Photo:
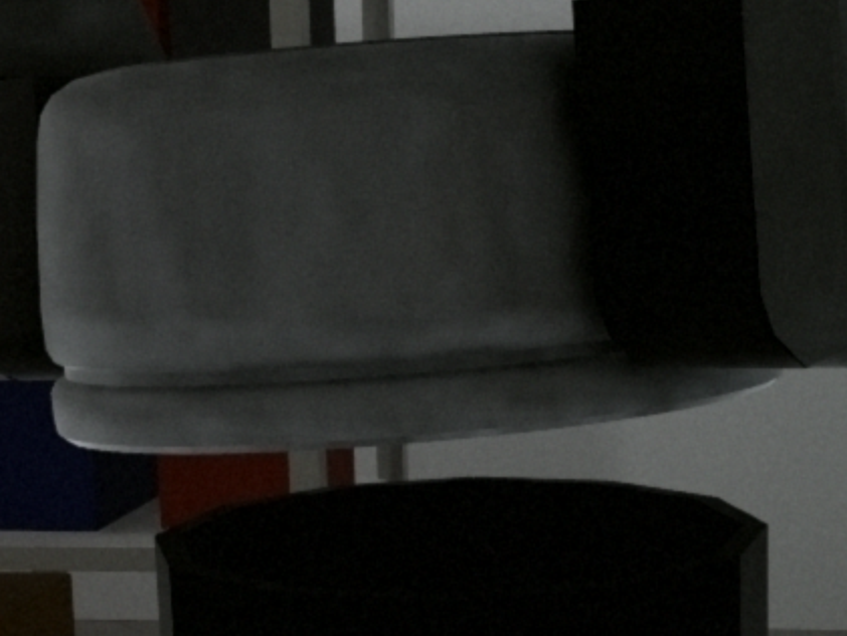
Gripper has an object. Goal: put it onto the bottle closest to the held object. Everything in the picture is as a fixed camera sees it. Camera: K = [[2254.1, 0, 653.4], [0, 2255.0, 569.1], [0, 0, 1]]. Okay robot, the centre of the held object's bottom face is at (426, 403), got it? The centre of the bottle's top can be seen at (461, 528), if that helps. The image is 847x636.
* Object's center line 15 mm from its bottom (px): (401, 130)
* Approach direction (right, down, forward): [0.01, 0.98, 0.21]
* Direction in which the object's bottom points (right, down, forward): [0.07, 0.98, 0.17]
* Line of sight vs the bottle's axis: 79°
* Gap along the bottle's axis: 7.1 mm
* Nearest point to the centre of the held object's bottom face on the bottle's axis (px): (458, 403)
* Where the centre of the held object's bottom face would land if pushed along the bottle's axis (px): (430, 528)
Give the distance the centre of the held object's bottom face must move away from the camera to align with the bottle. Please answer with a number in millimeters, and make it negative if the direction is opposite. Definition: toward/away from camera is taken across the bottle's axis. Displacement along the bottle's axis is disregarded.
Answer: -0.3
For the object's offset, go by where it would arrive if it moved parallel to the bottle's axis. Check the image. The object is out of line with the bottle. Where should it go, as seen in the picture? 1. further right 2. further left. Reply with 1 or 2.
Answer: 1
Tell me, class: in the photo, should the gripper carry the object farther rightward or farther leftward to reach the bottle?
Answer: It should carry it farther rightward.
